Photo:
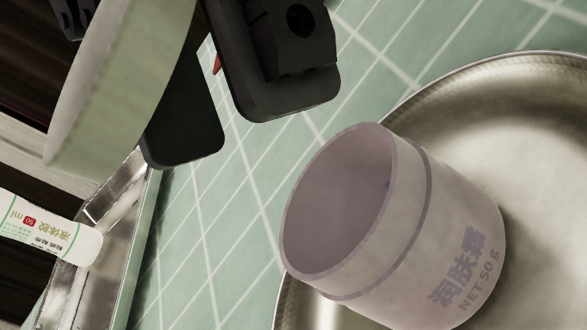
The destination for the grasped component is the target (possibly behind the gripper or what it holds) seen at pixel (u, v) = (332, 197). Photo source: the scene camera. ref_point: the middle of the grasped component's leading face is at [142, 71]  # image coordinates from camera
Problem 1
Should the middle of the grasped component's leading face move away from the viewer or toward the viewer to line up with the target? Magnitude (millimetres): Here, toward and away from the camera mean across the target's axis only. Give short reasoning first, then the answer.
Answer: Leading end at [142, 71], target at [332, 197]
Gap along the axis ≈ 56.8 mm
Pushed straight on, it lands at [335, 182]
Its miss has a component of 4.2 px away from the viewer
Scale that way ≈ 1.97 px/mm
Offset = 4.2 / 1.97 = 2.1 mm
=> 2.1 mm toward
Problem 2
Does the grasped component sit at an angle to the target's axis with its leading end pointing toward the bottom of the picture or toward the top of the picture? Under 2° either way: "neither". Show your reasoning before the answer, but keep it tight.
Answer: Leading end at [142, 71]
10 mm back along its center line: [98, 51]
If it were straight, that would be at [100, 47]
The difference has a component of 4.5 px toward the bottom of the picture
At about 4.71 px/mm, that's 4.5 / 4.71 = 1.0 mm
Its tail end leans asin(1.0 / 10) = 6° that way, so its leading end points toward the top of the picture
=> Up
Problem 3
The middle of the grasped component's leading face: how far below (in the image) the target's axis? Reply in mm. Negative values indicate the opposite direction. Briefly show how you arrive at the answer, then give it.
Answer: Leading end at [142, 71], target at [332, 197]
Gap along the axis ≈ 56.8 mm
Pushed straight on, it lands at [335, 182]
Its miss has a component of 14.8 px toward the top of the picture
Scale that way ≈ 3.84 px/mm
Offset = 14.8 / 3.84 = 3.9 mm
=> -3.9
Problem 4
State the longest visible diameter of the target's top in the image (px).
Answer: 176
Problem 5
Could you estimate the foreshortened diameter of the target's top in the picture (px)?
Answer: 92
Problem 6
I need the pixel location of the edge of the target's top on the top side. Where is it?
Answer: [375, 121]
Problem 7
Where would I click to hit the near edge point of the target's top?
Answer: [377, 224]
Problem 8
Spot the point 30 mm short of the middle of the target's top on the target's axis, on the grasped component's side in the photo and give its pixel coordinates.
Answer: [236, 144]
